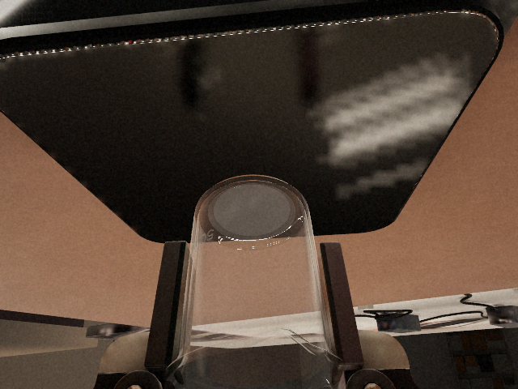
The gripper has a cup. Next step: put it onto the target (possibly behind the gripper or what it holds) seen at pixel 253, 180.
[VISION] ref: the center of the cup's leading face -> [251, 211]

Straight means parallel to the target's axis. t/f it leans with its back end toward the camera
true

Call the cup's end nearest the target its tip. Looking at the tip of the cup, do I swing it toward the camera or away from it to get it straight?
Toward

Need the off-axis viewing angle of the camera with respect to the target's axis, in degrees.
61.7 degrees

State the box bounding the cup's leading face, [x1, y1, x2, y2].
[198, 171, 304, 243]

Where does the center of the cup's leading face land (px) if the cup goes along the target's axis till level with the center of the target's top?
[251, 179]

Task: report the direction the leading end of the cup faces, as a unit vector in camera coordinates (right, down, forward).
[-0.03, -0.71, 0.70]

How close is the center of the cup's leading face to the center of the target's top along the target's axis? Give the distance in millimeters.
14.0 mm

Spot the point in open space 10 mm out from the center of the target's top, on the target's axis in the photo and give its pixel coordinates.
[254, 202]

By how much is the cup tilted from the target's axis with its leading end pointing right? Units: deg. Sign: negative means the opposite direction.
-0.3

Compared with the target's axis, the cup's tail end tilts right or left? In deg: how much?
right, 0.3 degrees

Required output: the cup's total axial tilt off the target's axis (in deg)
18.5 degrees
